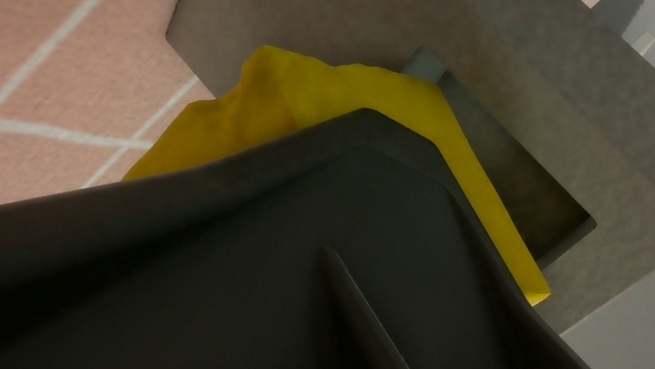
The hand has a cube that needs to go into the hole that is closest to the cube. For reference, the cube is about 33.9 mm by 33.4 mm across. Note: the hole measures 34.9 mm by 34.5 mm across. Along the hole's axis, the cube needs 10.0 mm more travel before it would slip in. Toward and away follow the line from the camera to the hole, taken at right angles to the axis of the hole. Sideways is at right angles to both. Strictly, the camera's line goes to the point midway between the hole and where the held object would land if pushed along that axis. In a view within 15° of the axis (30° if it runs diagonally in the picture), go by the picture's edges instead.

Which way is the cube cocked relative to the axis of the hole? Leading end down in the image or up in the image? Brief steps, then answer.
Leading end at [406, 243]
10 mm back along its center line: [360, 241]
If it were straight, that would be at [364, 275]
The difference has a component of 29.8 px up in the image
At about 7.52 px/mm, that's 29.8 / 7.52 = 4.0 mm
Its rear end leans asin(4.0 / 10) = 24° that way, so its leading end points down in the image
Final answer: Down
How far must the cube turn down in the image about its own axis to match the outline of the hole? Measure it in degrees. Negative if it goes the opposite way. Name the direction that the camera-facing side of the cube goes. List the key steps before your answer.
Across its leading end, its midline runs from [363, 149] to [457, 354]
Matched to the hole, that would run from [358, 153] to [463, 350]
So it's rolled about 4° down in the image
Final answer: -4
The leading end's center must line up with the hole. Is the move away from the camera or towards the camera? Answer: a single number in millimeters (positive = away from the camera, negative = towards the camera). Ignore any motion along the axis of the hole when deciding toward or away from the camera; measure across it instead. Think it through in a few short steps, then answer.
Leading end at [406, 243], hole at [441, 199]
Gap along the axis ≈ 10.0 mm
Pushed straight in, it lands at [442, 215]
Its miss has a component of 9.2 px away from the camera
Scale that way ≈ 4.88 px/mm
Offset = 9.2 / 4.88 = 1.9 mm
Final answer: -1.9
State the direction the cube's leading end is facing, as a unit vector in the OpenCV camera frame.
[0.67, 0.14, 0.73]
